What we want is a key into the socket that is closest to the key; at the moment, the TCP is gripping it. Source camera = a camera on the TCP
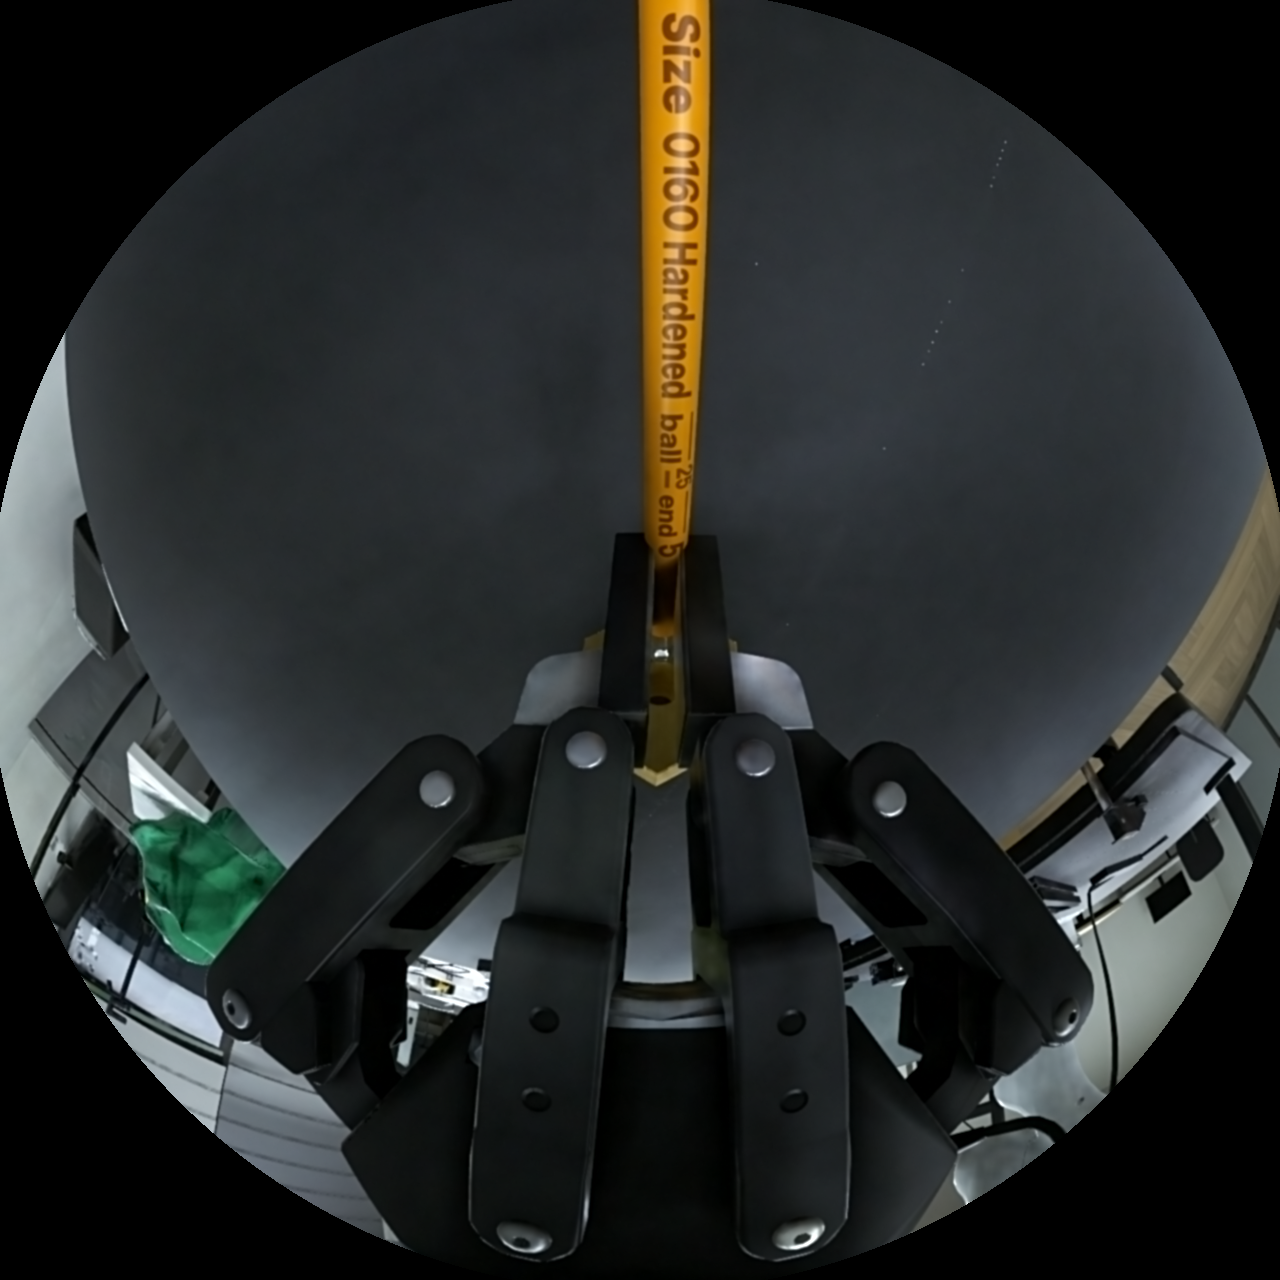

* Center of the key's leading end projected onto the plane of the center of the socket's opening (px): [661, 658]
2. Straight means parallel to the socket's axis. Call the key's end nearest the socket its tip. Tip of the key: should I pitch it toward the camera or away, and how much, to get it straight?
Away, 14.4°
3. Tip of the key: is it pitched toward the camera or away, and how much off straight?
Toward, 14.4°
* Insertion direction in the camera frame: [0.03, 0.39, 0.92]
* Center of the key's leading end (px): [661, 654]
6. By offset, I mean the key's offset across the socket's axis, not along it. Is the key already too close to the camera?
No
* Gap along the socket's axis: 0.25 cm
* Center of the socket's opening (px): [659, 682]
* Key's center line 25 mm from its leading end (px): [664, 579]
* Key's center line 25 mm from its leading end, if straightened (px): [663, 606]
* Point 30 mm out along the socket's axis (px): [661, 631]
